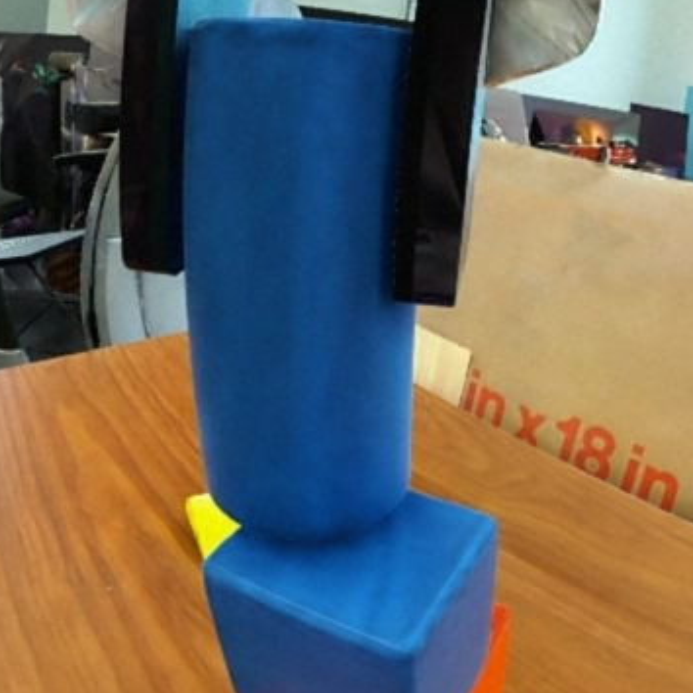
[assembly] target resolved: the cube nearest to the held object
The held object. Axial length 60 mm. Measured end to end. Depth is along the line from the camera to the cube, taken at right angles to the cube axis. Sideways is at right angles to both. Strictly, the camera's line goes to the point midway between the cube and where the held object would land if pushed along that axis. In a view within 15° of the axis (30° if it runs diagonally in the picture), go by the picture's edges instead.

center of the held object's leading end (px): (308, 475)
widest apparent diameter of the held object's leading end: 204 px
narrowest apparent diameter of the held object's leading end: 121 px
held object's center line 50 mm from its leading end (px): (307, 112)
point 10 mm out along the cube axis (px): (350, 475)
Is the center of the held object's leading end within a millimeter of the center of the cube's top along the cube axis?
yes
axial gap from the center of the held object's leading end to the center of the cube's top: 0.7 mm
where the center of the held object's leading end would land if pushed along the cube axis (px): (308, 479)
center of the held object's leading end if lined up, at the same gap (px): (353, 535)
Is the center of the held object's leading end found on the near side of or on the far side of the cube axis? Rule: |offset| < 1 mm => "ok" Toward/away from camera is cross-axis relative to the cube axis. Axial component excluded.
far side
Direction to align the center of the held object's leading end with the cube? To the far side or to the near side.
near side
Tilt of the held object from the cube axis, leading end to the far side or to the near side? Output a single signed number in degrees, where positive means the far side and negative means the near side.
1
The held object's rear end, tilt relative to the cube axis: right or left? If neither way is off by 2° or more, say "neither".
neither
